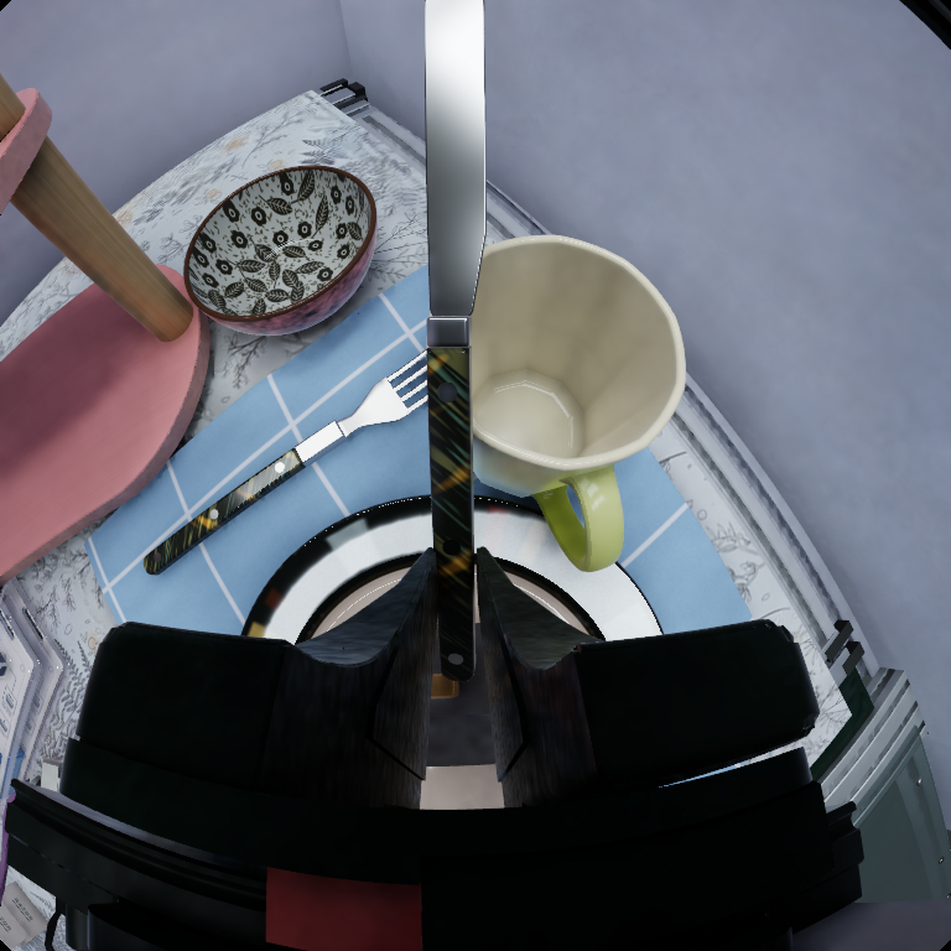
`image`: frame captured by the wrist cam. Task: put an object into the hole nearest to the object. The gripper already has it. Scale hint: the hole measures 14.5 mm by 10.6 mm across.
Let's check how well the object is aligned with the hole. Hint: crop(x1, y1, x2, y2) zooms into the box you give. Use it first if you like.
crop(380, 570, 550, 740)
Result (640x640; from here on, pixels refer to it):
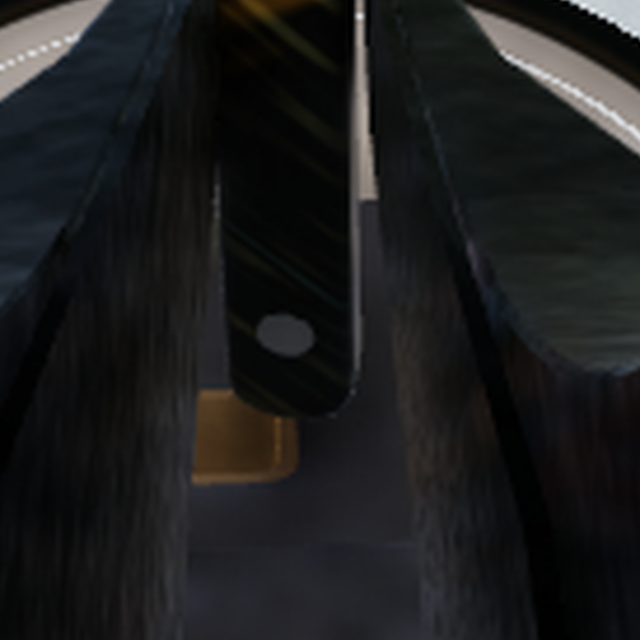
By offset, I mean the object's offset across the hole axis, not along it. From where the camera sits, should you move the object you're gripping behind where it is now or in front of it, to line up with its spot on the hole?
In front
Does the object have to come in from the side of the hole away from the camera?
Yes
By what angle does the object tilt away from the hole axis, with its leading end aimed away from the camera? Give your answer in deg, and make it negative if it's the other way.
1
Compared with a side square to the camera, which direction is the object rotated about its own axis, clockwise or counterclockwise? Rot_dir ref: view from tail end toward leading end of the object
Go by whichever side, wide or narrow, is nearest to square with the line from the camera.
clockwise
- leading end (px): x=295, y=396
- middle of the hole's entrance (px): x=206, y=436
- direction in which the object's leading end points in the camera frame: [0.00, 0.93, 0.37]
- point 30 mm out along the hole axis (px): x=189, y=213
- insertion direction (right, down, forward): [0.00, 0.93, 0.36]
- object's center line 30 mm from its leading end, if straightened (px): x=289, y=166
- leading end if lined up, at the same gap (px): x=204, y=411
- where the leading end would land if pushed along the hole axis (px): x=296, y=420
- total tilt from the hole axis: 1 degree
